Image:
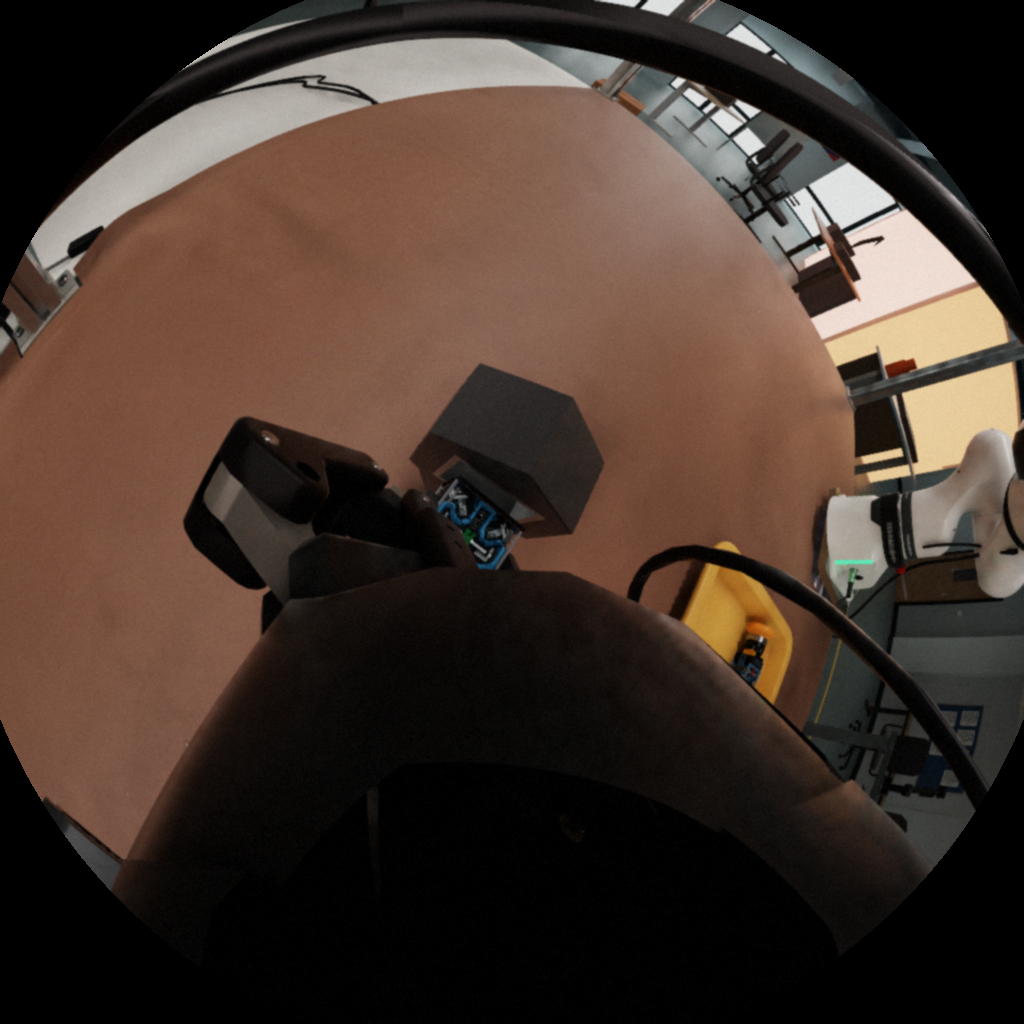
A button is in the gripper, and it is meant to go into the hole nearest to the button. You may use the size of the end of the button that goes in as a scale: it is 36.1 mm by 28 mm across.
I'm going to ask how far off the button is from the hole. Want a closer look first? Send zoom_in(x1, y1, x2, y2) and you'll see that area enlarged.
zoom_in(410, 400, 590, 580)
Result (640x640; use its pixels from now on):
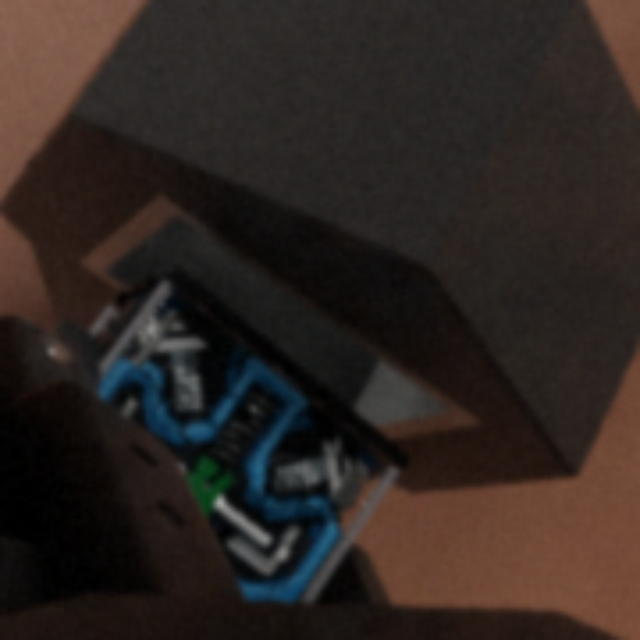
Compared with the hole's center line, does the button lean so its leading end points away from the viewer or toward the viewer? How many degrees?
Toward, 3°
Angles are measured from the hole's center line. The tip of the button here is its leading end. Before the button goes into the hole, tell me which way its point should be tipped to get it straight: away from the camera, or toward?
Away
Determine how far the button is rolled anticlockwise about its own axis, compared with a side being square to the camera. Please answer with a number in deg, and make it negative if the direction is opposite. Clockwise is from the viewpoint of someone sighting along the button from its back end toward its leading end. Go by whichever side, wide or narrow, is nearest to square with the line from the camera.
-14
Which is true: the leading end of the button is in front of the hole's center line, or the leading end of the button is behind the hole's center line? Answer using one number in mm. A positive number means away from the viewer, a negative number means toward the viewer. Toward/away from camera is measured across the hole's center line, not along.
-3.0
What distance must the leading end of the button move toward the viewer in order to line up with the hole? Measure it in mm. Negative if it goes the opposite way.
-3.0
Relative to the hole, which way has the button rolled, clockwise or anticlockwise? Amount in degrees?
Clockwise, 1°
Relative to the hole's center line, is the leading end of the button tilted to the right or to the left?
Right
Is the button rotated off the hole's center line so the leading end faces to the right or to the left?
Right
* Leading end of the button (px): (256, 370)
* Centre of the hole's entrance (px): (267, 337)
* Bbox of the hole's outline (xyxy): [102, 215, 452, 433]
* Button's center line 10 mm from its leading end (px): (210, 434)
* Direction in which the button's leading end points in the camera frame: [0.54, -0.79, 0.28]
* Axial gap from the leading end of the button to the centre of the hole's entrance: 5.5 mm
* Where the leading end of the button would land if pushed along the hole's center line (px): (277, 333)
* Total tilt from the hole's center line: 6°
